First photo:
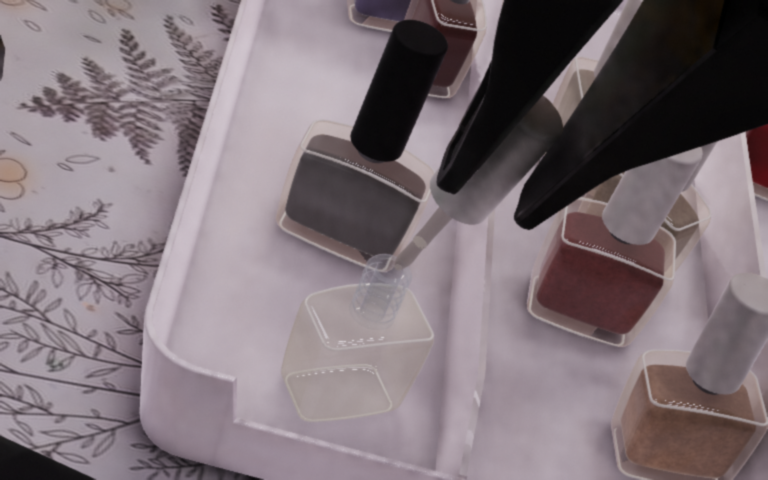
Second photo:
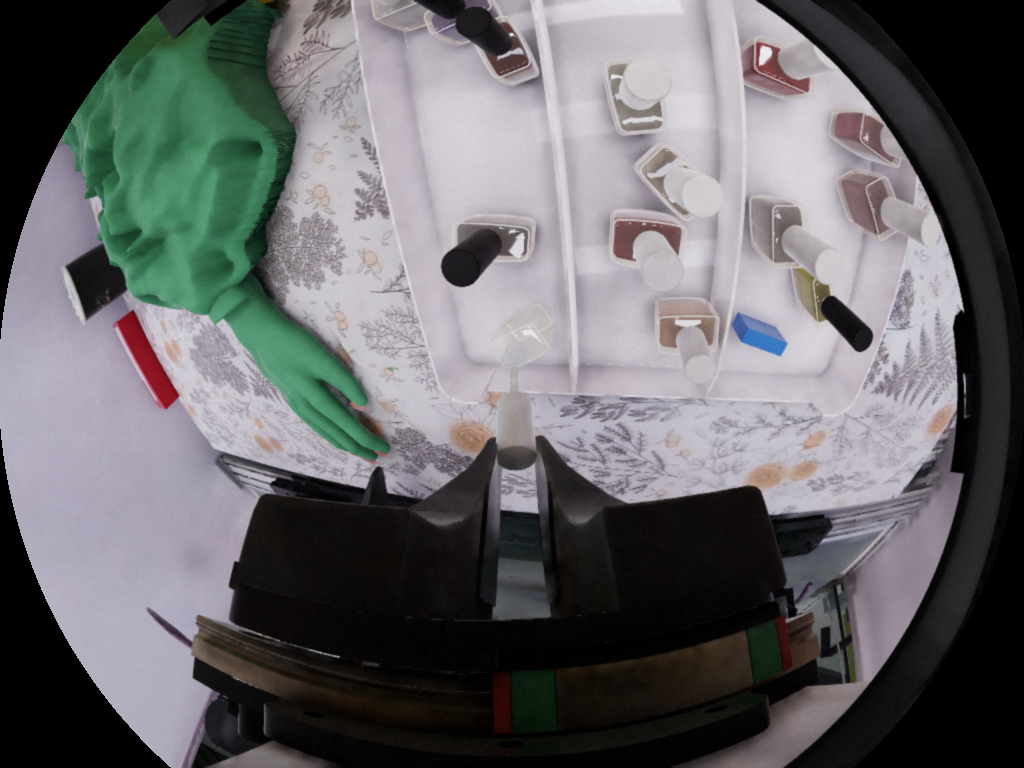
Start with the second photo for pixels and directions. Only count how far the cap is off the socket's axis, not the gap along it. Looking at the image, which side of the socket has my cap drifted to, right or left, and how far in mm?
Right, 2 mm
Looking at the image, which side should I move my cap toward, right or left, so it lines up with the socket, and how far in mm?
Left, 2 mm
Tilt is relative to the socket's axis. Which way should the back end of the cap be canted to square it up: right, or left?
It should be canted left.
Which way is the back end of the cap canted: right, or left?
It's canted right.
